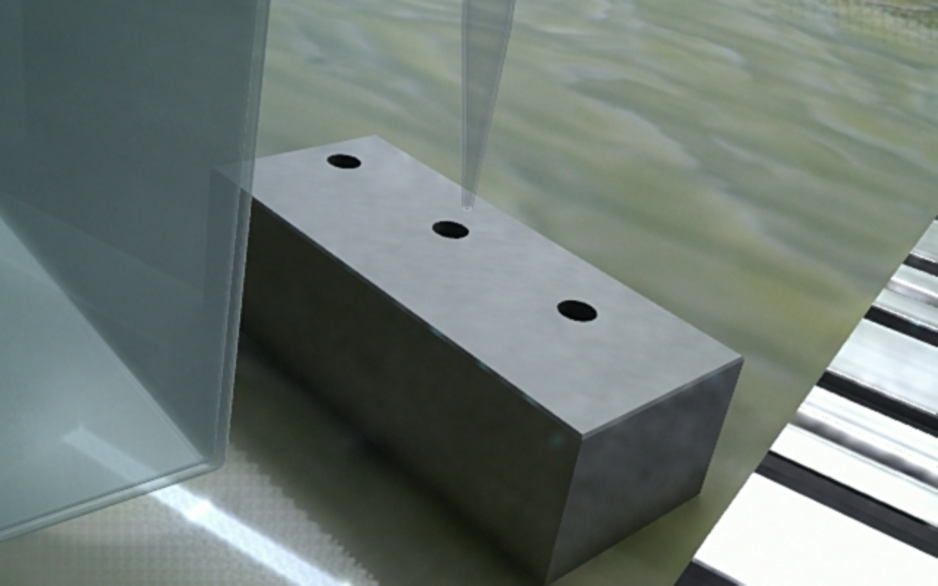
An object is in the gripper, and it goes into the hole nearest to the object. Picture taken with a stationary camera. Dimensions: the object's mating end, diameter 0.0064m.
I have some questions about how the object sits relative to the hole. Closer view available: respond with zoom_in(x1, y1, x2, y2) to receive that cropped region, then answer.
zoom_in(280, 110, 540, 370)
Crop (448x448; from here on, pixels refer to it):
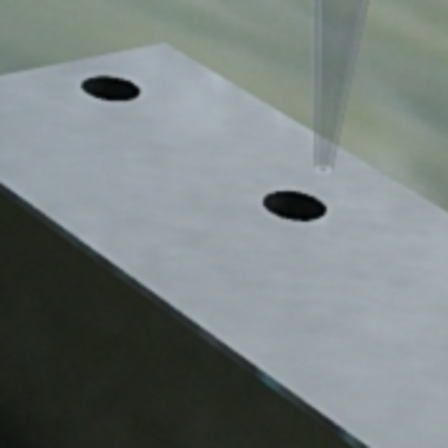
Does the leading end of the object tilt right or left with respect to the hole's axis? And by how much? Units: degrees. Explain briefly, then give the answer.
Leading end at [323, 169]
10 mm back along its center line: [331, 87]
If it were straight, that would be at [338, 84]
The difference has a component of 5.8 px left
At about 9.7 px/mm, that's 5.8 / 9.7 = 0.6 mm
Its rear end leans asin(0.6 / 10) = 3° that way, so its leading end points right
Answer: right, 3°
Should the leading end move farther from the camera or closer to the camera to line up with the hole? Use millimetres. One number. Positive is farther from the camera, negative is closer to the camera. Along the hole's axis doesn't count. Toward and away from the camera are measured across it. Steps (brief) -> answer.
Leading end at [323, 169], hole at [294, 205]
Gap along the axis ≈ 7.9 mm
Pushed straight in, it lands at [311, 234]
Its miss has a component of 25.6 px closer to the camera
Scale that way ≈ 4.16 px/mm
Offset = 25.6 / 4.16 = 6.2 mm
Answer: 6.2
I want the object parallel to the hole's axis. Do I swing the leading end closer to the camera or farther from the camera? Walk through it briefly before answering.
If it were straight, the object would be seen about 64° from end-on
It's seen about 58° from end-on
Its rear end leans 64 - 58 = 6° closer to the camera, so its leading end points farther from the camera
Answer: closer
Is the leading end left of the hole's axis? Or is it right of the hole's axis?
right
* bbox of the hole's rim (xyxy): [262, 190, 326, 221]
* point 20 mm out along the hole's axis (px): [323, 39]
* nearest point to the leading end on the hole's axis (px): [305, 141]
